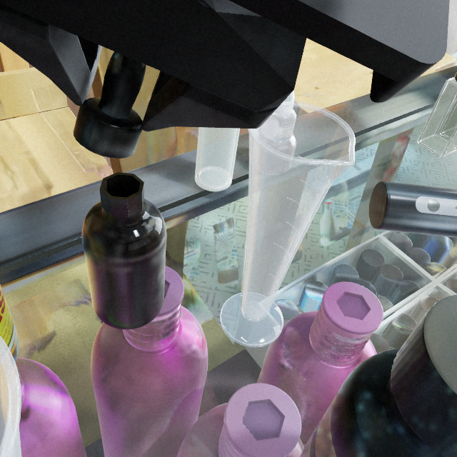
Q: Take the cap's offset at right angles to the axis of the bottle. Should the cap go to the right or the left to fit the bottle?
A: It should go to the right.
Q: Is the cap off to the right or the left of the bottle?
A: It's off to the left.
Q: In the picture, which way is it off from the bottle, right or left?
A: left
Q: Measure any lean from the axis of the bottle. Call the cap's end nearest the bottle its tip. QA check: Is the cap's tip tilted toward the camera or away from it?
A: The tip is tilted 5.4° toward the camera.
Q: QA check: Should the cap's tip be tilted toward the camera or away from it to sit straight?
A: The tip should be tilted 5.4° away from the camera.
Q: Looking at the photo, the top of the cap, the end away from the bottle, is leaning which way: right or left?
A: right
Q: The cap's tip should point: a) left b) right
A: b
